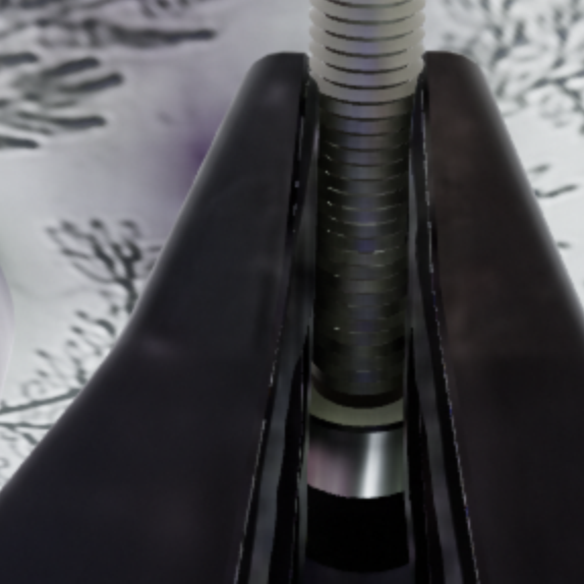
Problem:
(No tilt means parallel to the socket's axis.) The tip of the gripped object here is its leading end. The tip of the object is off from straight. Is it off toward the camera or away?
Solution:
toward
